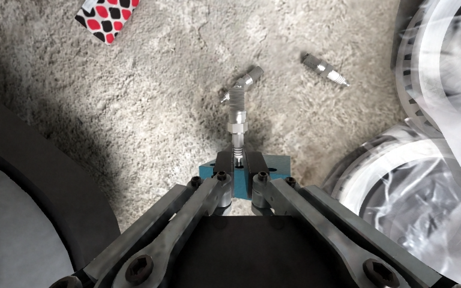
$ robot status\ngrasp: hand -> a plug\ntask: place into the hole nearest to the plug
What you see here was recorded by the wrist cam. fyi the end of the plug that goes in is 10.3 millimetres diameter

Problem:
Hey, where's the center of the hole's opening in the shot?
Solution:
(240, 166)
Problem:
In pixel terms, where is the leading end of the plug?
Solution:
(238, 165)
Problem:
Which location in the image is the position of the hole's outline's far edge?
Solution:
(240, 165)
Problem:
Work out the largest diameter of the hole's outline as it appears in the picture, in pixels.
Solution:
11 px
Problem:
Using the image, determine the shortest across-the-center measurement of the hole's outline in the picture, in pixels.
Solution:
3 px
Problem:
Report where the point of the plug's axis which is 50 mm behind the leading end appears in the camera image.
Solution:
(237, 115)
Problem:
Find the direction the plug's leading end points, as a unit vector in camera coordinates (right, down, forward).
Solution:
[0.04, 0.94, 0.33]
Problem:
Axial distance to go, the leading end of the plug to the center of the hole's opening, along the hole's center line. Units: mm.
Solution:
2 mm
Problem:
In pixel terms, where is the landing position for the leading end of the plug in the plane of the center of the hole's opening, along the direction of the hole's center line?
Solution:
(238, 166)
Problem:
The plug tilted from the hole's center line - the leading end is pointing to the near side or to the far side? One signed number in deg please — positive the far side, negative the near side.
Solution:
13
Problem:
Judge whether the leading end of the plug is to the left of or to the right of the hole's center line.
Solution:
left
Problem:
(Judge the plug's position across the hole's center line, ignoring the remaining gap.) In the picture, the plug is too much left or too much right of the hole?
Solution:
Too much left
